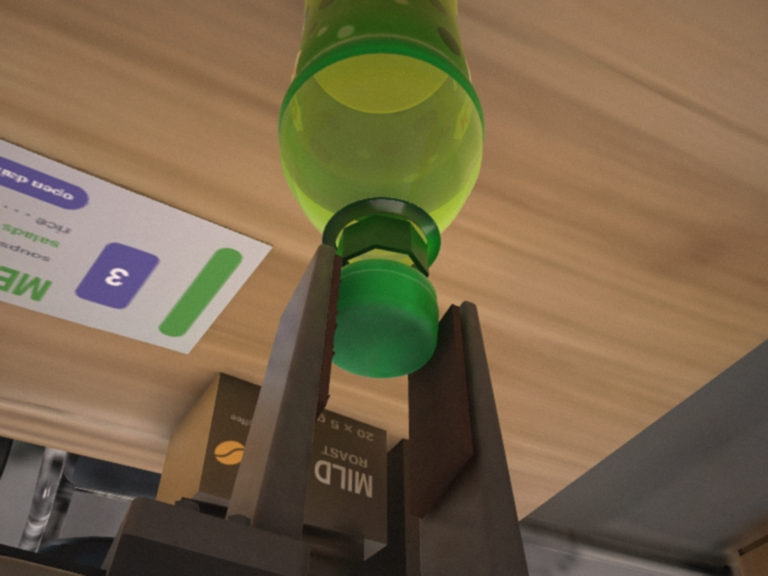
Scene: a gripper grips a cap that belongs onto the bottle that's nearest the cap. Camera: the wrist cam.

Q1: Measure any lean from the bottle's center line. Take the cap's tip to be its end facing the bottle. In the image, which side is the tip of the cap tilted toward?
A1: Right
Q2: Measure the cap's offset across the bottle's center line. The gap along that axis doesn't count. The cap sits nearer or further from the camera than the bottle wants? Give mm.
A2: Further, 1.9 mm.
